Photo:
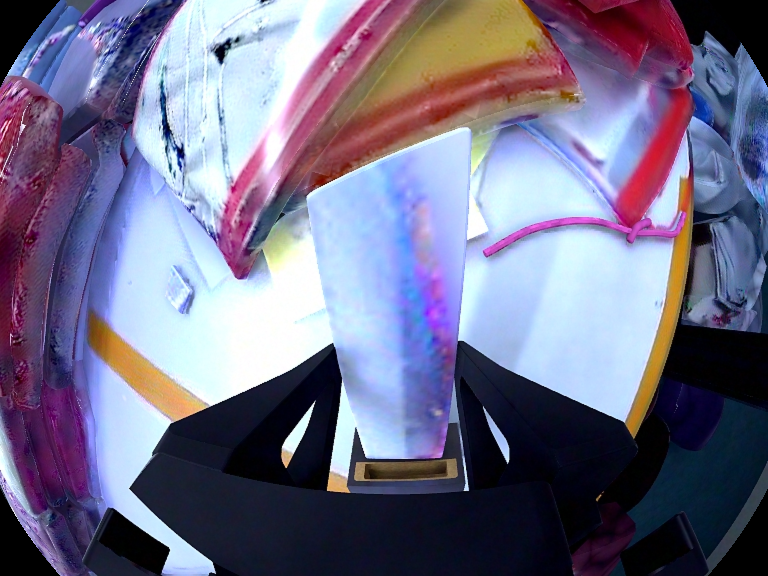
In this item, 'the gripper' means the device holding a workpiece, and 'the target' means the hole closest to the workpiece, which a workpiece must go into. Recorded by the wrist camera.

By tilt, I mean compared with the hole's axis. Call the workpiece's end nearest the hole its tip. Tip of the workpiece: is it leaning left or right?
Left.
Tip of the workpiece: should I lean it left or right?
Right.
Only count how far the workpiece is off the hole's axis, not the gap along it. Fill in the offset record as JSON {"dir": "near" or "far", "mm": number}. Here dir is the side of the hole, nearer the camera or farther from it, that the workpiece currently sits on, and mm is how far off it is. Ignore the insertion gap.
{"dir": "far", "mm": 6.8}
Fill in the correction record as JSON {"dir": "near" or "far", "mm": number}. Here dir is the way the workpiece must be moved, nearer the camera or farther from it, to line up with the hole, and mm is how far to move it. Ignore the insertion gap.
{"dir": "near", "mm": 6.8}
